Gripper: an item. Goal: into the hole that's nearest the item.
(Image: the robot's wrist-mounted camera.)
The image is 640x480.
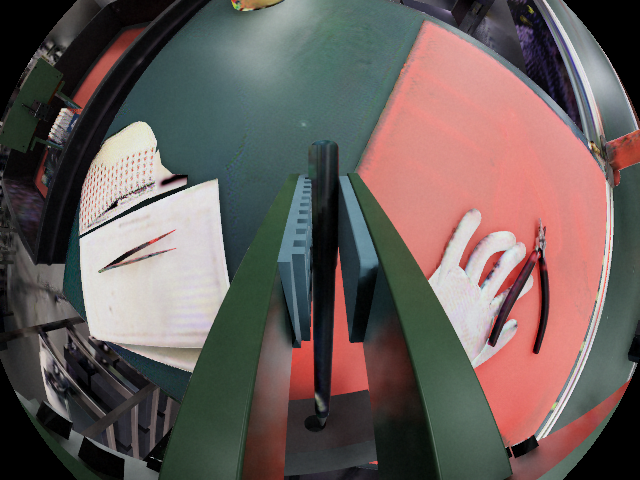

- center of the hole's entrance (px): [315, 423]
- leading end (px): [322, 424]
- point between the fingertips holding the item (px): [323, 207]
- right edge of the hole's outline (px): [326, 423]
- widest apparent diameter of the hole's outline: 22 px
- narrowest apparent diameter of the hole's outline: 17 px
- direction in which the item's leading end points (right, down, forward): [0.00, 0.97, 0.26]
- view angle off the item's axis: 30°
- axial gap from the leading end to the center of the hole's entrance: 3 mm
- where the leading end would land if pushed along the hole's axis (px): [322, 426]

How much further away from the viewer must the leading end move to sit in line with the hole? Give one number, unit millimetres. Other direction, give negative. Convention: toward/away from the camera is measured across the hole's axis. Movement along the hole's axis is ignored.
3

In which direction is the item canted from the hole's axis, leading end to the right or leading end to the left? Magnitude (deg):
0°
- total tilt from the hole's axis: 1°
